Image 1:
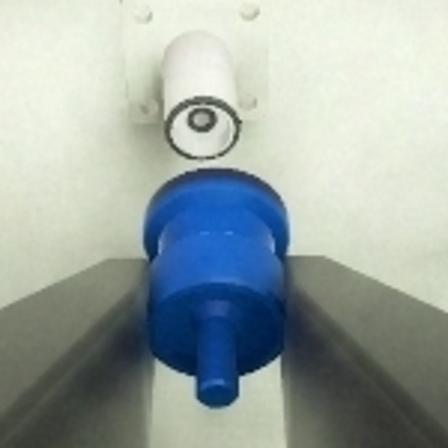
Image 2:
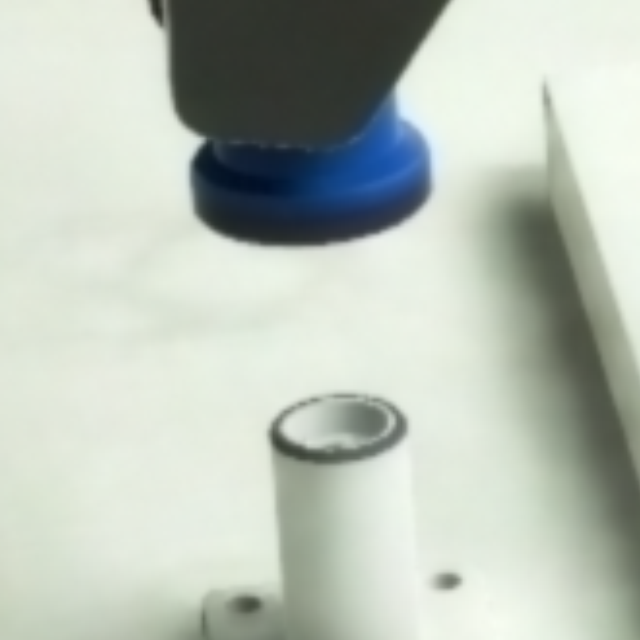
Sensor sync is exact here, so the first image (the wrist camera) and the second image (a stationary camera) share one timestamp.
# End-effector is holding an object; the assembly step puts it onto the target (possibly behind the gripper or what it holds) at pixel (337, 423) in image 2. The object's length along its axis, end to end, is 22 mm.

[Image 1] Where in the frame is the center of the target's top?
(202, 131)
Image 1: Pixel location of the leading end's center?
(216, 222)
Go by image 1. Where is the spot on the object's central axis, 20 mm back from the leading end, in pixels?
(217, 376)
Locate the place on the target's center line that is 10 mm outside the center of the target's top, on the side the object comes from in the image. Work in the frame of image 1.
(207, 187)
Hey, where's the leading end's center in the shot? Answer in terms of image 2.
(313, 203)
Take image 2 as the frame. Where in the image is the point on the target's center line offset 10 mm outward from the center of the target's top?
(326, 273)
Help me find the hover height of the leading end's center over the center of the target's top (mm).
15 mm
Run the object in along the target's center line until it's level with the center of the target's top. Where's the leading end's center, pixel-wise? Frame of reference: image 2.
(330, 428)
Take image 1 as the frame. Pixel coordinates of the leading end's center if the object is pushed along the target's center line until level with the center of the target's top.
(208, 134)
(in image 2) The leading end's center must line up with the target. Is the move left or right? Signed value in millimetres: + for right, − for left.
0
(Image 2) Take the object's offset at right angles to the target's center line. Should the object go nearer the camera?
No
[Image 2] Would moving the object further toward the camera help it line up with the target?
No
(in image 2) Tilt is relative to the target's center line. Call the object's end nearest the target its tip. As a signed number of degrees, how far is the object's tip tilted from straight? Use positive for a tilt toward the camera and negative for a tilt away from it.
+3.1°
